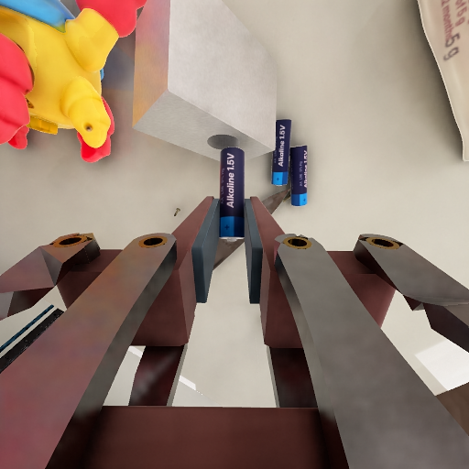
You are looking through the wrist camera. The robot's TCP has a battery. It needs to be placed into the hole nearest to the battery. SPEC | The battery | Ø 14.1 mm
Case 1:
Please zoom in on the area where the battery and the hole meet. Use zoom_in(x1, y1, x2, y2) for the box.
zoom_in(140, 90, 310, 260)
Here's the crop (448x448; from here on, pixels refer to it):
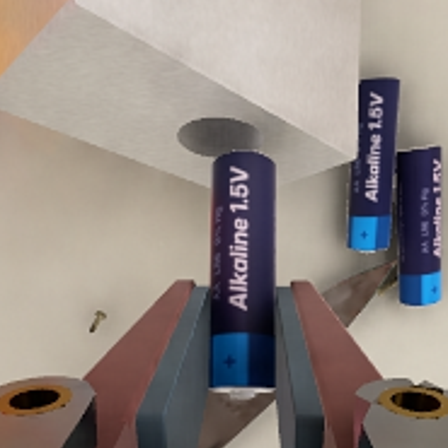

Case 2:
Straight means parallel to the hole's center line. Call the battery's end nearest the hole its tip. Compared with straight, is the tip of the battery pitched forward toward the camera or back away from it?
The tip is pitched back away from the camera.

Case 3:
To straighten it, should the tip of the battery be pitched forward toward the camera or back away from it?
The tip should be pitched forward toward the camera.

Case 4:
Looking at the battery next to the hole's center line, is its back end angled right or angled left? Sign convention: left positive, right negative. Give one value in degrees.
-0.9

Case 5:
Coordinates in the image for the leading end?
(243,166)

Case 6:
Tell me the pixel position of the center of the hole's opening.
(220,139)

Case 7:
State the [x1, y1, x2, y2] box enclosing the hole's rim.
[177, 117, 263, 158]

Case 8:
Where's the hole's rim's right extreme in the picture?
(263,141)

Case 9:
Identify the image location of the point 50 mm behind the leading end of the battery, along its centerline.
(242,396)

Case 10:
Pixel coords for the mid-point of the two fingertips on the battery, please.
(242,333)

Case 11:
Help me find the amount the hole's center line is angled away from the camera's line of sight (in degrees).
64.4°

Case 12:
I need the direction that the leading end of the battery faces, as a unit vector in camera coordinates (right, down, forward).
[0.01, -0.99, 0.12]

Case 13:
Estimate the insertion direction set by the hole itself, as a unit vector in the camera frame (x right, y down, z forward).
[0.03, -1.00, 0.02]

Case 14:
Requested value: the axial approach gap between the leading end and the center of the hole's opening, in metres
0.0057 m

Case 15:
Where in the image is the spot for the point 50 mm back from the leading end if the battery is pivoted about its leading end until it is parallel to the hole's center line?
(237,396)

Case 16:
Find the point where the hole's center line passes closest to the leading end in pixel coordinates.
(219,165)

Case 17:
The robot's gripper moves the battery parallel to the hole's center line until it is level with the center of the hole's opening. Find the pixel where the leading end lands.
(244,140)
